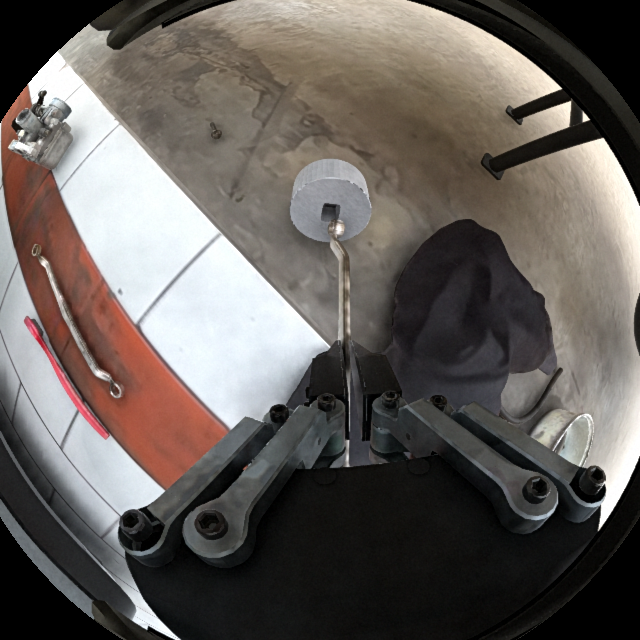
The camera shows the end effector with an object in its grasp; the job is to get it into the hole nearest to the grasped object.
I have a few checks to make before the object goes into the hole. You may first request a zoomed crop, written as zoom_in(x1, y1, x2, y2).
zoom_in(300, 180, 400, 280)
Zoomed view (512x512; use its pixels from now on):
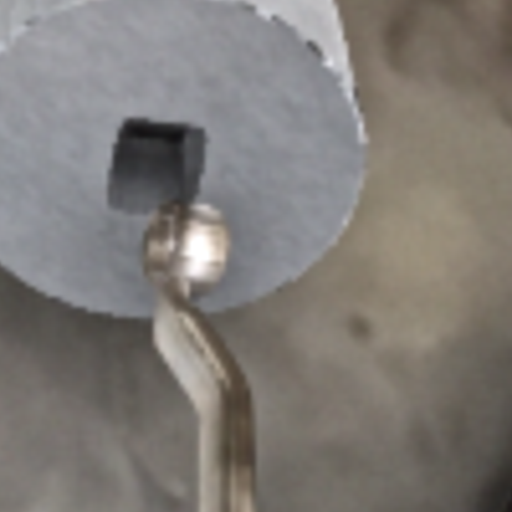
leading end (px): x=181, y=209
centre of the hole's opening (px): x=156, y=169
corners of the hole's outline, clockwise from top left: x=118, y=116, x=212, y=128, x=191, y=220, x=103, y=209
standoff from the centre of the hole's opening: 0.009 m
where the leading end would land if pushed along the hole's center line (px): x=179, y=168
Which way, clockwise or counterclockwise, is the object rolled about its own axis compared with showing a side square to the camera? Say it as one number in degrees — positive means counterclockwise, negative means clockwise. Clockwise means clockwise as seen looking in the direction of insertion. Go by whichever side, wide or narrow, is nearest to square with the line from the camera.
-27
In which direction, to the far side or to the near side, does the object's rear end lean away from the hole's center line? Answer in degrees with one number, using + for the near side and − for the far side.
-16
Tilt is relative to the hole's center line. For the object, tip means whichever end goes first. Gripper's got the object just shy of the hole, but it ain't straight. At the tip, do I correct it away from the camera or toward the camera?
Away
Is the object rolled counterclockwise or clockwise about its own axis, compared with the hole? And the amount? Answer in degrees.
clockwise, 16°
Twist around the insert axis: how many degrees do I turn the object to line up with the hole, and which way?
16°, counterclockwise
